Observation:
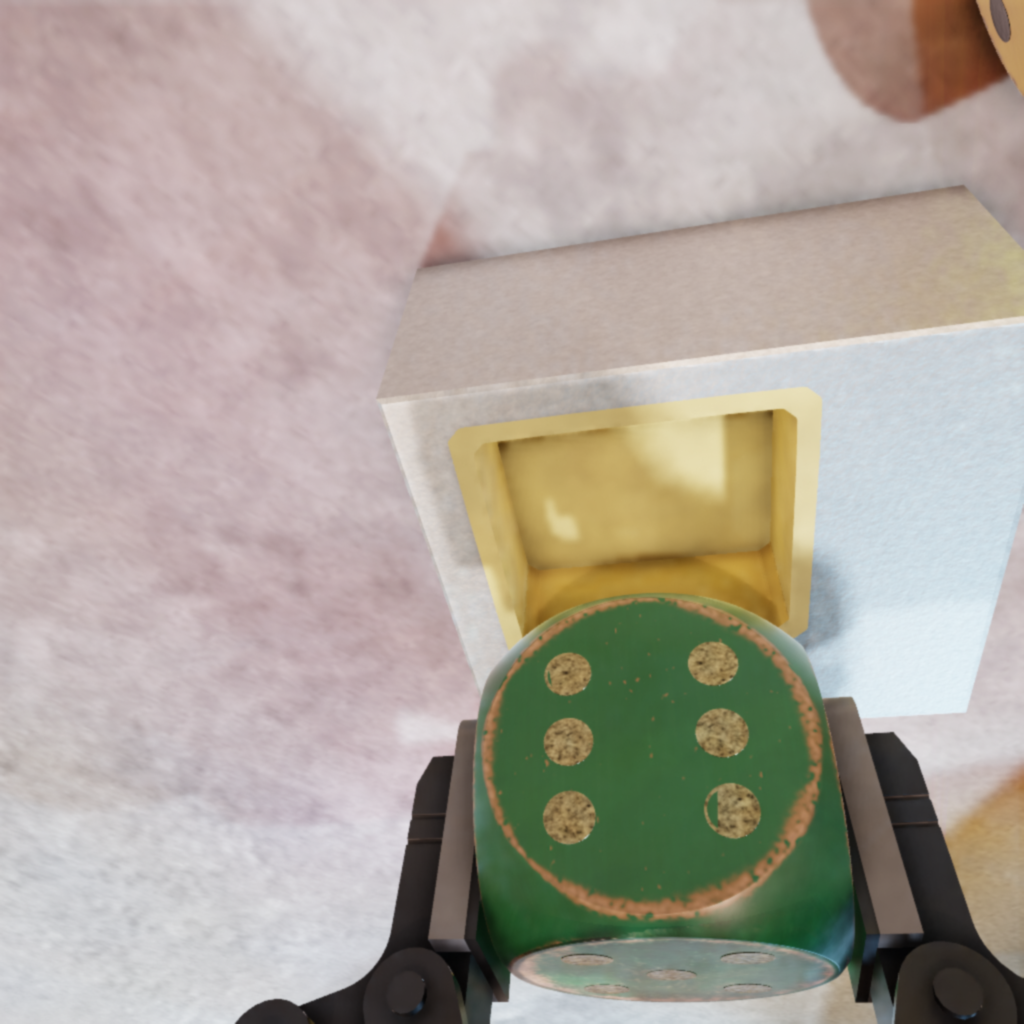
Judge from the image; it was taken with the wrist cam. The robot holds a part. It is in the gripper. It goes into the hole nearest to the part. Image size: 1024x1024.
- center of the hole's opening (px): (642, 543)
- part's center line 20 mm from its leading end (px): (655, 772)
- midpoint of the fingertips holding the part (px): (655, 759)
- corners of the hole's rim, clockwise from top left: (468, 444), (798, 405), (789, 627), (524, 647)
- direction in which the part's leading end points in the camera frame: [0.03, -0.78, 0.62]
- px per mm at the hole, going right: 5.8
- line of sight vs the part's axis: 62 deg
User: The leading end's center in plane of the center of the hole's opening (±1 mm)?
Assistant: no
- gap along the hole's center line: 12.9 mm
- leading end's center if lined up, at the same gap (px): (646, 597)
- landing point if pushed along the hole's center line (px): (643, 608)
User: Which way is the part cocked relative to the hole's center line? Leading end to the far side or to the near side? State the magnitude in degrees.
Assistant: 10 deg to the near side
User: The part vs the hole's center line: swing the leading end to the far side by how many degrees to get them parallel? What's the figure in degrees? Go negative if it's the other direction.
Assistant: 10
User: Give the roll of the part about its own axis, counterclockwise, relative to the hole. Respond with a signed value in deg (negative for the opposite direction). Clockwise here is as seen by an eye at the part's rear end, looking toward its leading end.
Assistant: 1
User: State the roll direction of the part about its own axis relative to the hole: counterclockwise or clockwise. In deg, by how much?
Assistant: 1 deg counterclockwise
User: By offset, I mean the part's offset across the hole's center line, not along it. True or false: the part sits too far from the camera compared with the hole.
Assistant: True
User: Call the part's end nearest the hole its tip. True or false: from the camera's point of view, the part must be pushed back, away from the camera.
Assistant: False
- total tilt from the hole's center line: 10 deg
